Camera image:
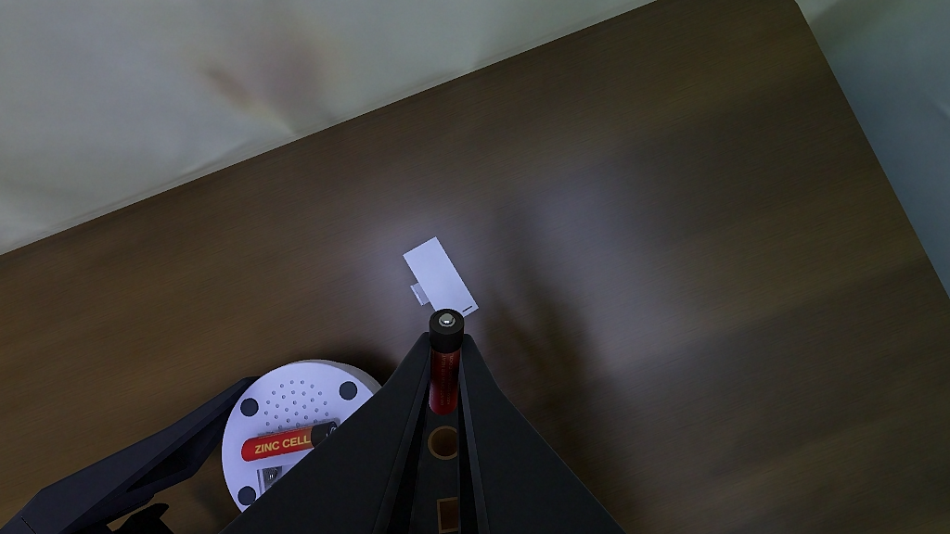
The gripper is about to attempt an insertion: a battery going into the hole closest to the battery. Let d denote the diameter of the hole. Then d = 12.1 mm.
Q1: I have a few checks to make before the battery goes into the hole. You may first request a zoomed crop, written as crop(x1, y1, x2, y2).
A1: crop(330, 344, 520, 534)
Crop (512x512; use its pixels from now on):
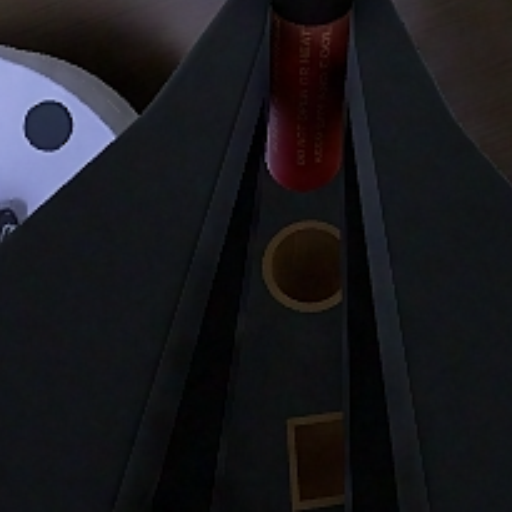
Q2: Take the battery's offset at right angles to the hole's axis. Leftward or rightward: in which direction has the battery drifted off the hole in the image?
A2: Leftward
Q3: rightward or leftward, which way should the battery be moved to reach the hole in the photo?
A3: rightward
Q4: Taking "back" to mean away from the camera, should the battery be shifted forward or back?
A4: back
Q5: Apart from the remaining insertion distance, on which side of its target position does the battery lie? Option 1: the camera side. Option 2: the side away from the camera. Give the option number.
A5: 1
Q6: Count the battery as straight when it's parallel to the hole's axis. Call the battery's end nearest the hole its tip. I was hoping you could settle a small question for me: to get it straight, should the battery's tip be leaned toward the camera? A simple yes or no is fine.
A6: Yes
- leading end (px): (304, 157)
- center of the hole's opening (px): (310, 264)
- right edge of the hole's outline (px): (349, 266)
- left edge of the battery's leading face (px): (266, 155)
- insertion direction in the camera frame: [-0.09, 0.87, 0.49]
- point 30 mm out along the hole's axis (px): (321, 131)
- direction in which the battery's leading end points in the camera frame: [-0.08, 0.79, 0.61]
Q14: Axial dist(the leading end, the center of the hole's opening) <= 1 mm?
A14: no
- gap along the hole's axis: 28 mm
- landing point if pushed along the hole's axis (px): (295, 282)
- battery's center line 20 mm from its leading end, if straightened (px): (311, 50)
